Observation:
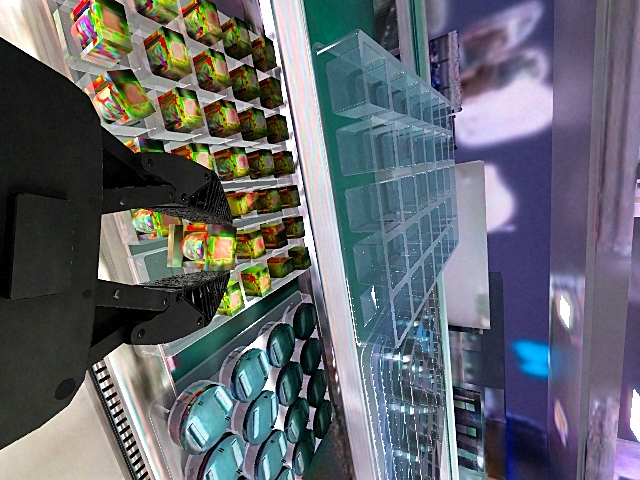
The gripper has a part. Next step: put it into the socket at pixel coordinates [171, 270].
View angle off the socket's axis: 30°
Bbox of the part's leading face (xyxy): [167, 228, 206, 261]
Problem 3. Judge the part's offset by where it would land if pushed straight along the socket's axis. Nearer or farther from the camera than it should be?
nearer
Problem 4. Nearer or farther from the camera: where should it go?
farther
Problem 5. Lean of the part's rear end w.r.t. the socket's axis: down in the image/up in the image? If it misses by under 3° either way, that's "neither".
Down
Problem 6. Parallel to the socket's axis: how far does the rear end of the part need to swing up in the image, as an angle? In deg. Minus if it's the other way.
4
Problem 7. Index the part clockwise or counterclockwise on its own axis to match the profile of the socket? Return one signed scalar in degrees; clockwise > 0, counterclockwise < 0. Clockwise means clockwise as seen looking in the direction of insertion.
-16
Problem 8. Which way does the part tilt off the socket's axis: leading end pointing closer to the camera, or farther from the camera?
Farther
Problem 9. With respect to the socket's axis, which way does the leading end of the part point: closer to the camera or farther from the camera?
Farther
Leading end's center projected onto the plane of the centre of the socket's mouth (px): x=163, y=247
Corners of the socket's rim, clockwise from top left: x=142, y=255, x=186, y=243, x=196, y=282, x=155, y=300
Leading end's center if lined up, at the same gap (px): x=196, y=271
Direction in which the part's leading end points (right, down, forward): [-0.80, -0.02, 0.61]
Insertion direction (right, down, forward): [-0.87, 0.04, 0.50]
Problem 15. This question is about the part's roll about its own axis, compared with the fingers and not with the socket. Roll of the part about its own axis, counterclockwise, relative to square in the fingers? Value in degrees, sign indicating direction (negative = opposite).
0
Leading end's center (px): x=188, y=245
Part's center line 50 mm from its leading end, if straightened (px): x=229, y=243
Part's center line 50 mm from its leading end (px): x=222, y=247
